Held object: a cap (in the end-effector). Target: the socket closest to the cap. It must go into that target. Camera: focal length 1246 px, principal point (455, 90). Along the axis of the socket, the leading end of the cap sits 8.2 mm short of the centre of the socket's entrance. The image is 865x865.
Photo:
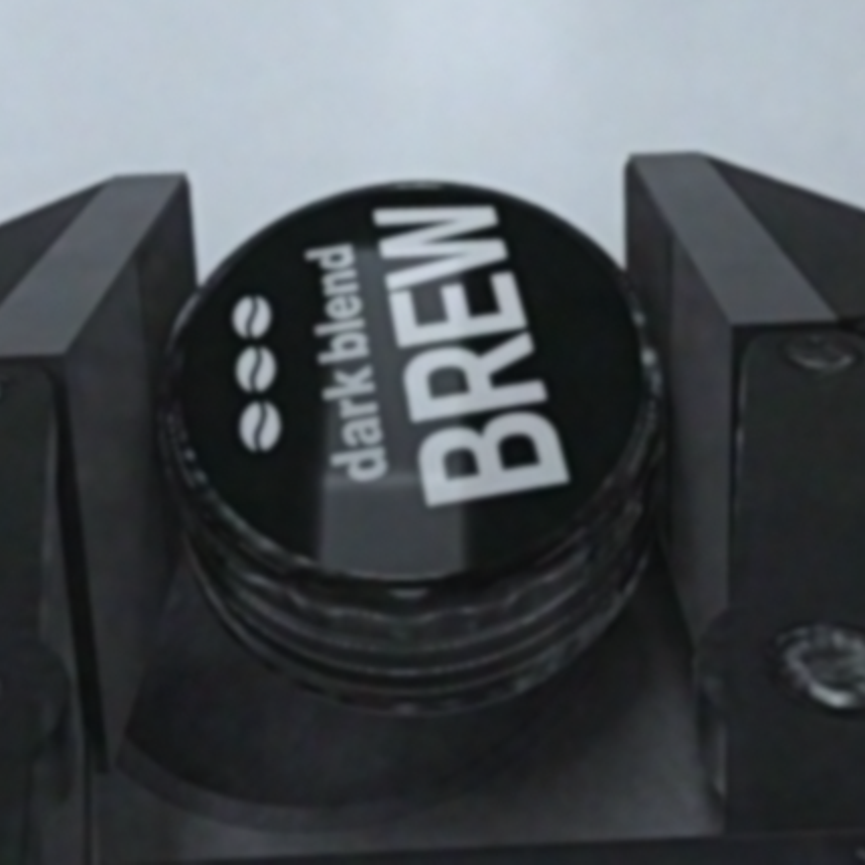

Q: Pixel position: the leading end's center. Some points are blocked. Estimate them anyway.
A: (420, 482)
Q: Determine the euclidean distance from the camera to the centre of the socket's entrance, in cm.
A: 11.5 cm
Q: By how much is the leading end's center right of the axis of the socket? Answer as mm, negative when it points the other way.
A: 7
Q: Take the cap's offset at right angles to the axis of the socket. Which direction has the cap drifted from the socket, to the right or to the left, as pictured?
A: It has drifted to the right.
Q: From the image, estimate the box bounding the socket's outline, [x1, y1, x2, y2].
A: [80, 372, 602, 806]
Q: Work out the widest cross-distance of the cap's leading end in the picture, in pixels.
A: 465 px
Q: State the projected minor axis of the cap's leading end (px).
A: 421 px
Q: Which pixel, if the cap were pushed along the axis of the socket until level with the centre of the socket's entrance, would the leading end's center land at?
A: (428, 550)
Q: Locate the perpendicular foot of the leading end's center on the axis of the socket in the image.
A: (331, 483)
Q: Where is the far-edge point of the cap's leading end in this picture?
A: (390, 301)
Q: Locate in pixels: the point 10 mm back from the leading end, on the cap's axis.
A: (415, 414)
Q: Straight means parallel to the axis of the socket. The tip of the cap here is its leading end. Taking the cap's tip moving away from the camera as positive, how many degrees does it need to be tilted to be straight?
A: -13°
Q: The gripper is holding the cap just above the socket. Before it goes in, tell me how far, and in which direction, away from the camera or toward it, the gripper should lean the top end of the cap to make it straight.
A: 13 degrees, away from the camera
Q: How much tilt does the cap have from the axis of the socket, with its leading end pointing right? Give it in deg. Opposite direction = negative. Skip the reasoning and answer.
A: 0
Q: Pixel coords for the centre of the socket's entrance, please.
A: (342, 550)
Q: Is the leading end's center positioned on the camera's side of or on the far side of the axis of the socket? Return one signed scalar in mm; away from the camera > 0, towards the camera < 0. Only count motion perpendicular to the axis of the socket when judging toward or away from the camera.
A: -2
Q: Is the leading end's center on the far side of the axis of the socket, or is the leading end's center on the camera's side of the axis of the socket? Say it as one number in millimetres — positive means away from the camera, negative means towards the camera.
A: -2
